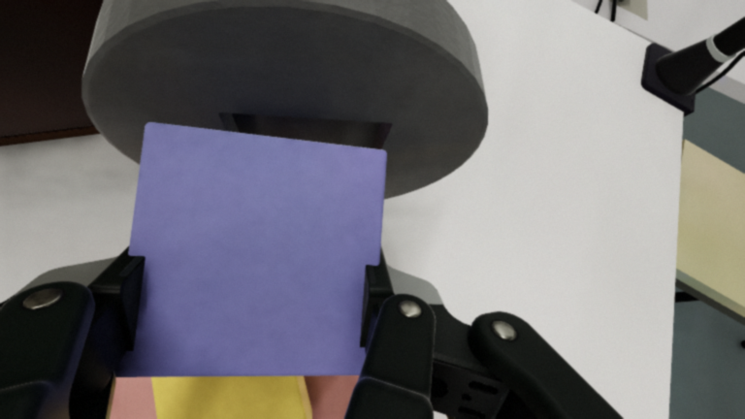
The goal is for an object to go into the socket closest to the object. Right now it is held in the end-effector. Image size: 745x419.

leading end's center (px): (285, 161)
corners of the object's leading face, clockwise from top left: (143, 119), (388, 149), (358, 182), (219, 169)
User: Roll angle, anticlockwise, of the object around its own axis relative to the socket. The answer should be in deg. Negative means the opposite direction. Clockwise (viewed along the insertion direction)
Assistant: +0.7
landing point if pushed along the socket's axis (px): (286, 122)
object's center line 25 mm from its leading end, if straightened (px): (283, 232)
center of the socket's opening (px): (309, 157)
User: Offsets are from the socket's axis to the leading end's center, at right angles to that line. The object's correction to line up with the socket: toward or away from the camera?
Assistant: Away
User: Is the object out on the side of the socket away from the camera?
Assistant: No
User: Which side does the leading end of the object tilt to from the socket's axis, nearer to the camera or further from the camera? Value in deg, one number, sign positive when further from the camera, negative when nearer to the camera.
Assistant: -13.4
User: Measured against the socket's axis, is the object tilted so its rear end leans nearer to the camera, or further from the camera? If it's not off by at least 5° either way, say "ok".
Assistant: further
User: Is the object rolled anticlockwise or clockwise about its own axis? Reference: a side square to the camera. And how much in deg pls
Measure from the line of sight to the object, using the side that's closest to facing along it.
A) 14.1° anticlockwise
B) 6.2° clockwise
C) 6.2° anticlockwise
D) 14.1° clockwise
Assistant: C
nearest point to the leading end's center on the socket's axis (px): (309, 189)
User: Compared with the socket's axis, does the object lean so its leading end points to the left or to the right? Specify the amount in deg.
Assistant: right, 4.2°
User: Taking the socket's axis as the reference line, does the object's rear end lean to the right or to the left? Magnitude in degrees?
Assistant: left, 4.2°
